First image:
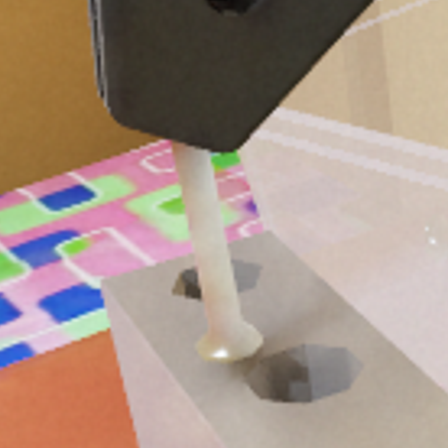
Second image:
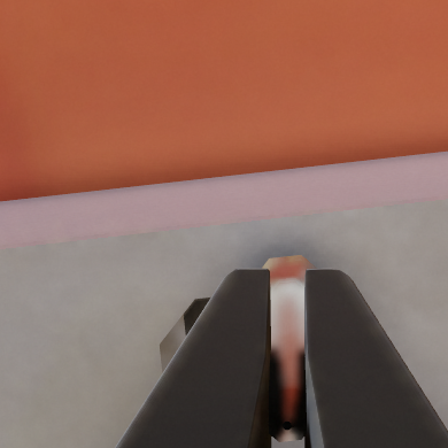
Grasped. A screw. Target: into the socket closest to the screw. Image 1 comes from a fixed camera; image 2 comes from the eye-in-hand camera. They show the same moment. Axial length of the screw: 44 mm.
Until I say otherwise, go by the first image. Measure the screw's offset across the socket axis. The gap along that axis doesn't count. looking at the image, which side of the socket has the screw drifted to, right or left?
left

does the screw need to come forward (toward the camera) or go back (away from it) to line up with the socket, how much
forward, 4.4 mm

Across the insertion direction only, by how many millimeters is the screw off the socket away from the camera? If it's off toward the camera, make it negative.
+4.4 mm
